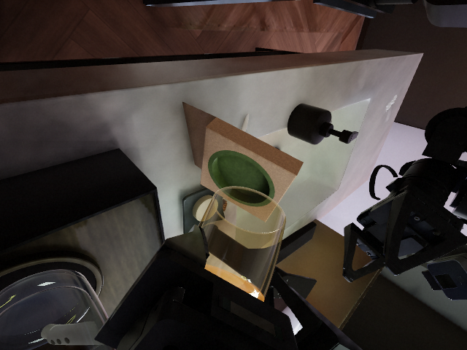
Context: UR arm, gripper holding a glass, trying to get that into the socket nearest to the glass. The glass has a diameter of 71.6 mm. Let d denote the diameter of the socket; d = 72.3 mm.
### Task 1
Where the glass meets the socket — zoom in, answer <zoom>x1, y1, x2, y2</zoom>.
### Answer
<zoom>120, 100, 340, 320</zoom>
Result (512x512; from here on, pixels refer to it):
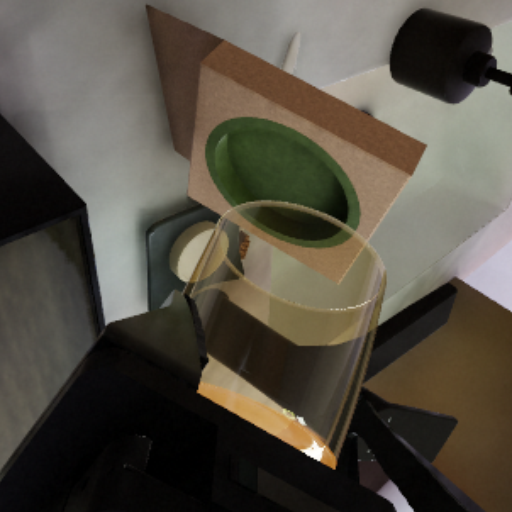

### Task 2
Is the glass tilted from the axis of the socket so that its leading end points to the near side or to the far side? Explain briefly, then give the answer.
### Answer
If it were straight, the glass would be seen about 60° from end-on
It's seen about 58° from end-on
Its back end leans 60 - 58 = 2° to the near side, so its leading end points to the far side
Final answer: Far side

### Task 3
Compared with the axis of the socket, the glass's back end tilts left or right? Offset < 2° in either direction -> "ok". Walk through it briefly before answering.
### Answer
Leading end at [297, 260]
50 mm back along its center line: [255, 376]
If it were straight, that would be at [233, 367]
The difference has a component of 22.8 px right
At about 2.92 px/mm, that's 22.8 / 2.92 = 7.8 mm
Its back end leans asin(7.8 / 50) = 9° that way, so its leading end points left
Final answer: Right

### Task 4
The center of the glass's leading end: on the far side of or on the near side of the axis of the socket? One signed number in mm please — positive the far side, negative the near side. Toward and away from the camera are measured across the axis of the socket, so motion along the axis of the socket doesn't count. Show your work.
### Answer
Leading end at [297, 260], socket at [278, 187]
Gap along the axis ≈ 39.4 mm
Pushed straight in, it lands at [337, 194]
Its miss has a component of 26.1 px to the near side
Scale that way ≈ 1.3 px/mm
Offset = 26.1 / 1.3 = 20.1 mm
Final answer: -20.1
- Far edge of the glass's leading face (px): [271, 295]
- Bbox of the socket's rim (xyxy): [214, 127, 348, 240]
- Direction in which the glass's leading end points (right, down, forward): [0.33, -0.70, 0.64]
